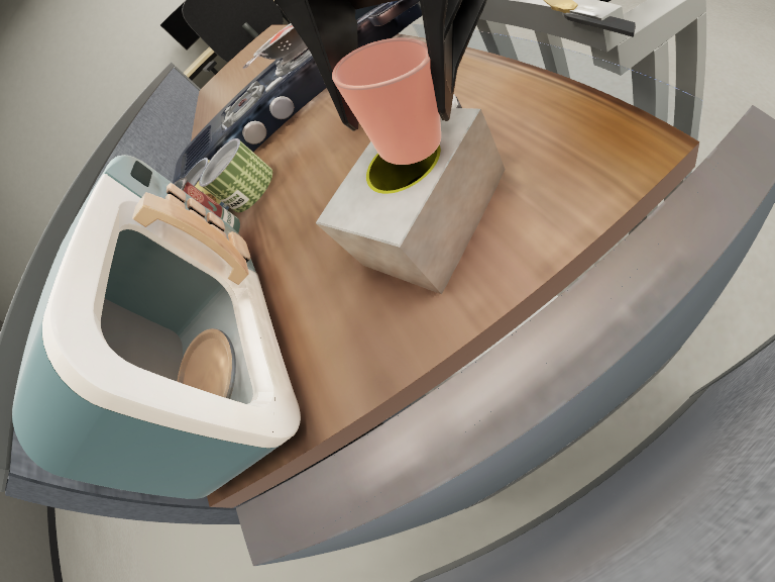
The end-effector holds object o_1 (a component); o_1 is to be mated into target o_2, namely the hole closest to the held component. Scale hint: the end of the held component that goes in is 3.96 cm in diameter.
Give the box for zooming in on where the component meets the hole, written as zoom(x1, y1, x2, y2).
zoom(300, 70, 480, 250)
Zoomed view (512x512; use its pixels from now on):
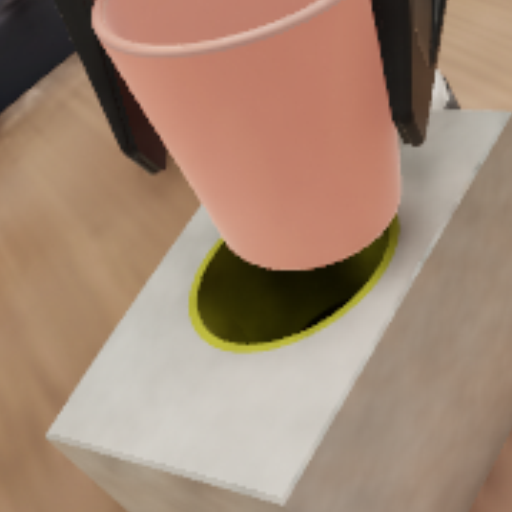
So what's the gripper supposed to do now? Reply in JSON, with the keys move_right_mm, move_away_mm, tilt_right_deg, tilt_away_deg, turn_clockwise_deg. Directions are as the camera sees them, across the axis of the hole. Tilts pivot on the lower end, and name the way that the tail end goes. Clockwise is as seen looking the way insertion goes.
{"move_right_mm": -8.5, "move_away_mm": 0.3, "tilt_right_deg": -11, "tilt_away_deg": 7, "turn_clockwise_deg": 0}
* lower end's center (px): (312, 211)
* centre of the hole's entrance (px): (289, 260)
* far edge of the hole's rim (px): (258, 211)
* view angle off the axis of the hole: 54°
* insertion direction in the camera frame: [0.49, 0.42, 0.77]
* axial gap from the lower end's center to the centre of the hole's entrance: 6.7 mm
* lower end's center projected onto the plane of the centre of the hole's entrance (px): (328, 236)
